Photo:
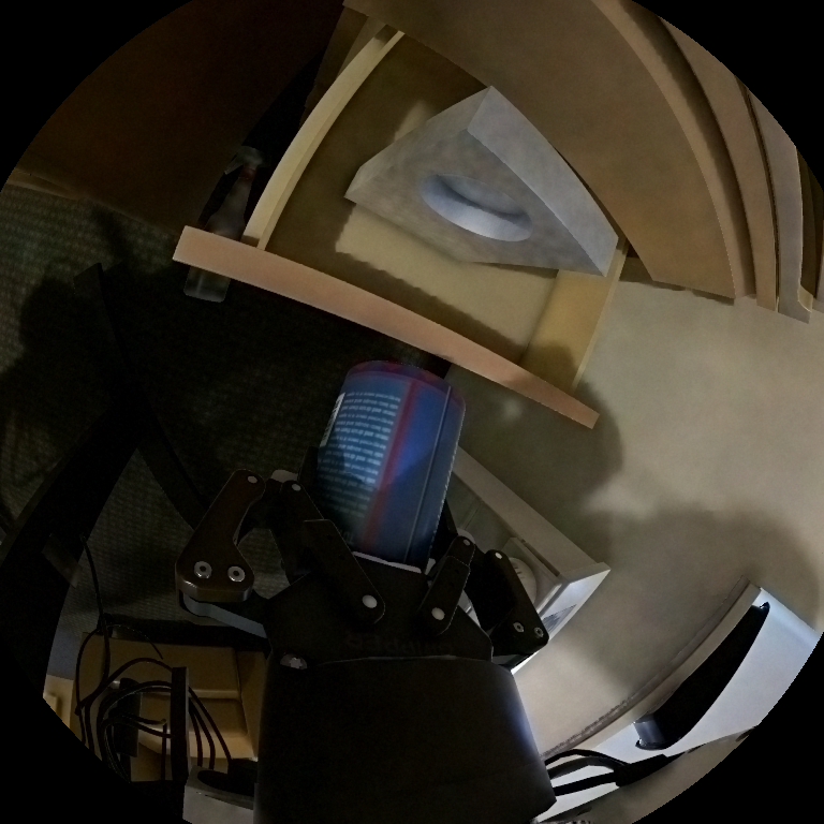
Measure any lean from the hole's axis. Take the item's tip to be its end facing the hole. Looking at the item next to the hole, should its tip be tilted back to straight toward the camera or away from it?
Its tip should be tilted back toward the camera.

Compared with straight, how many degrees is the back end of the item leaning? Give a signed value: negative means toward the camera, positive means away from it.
-34.9°

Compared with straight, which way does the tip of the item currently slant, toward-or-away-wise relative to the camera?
Away from the camera

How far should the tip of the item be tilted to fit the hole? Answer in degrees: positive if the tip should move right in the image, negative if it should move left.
+5.1°

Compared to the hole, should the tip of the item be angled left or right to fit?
Right.

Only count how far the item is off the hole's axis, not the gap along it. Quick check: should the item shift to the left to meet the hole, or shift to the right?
It should shift to the left.
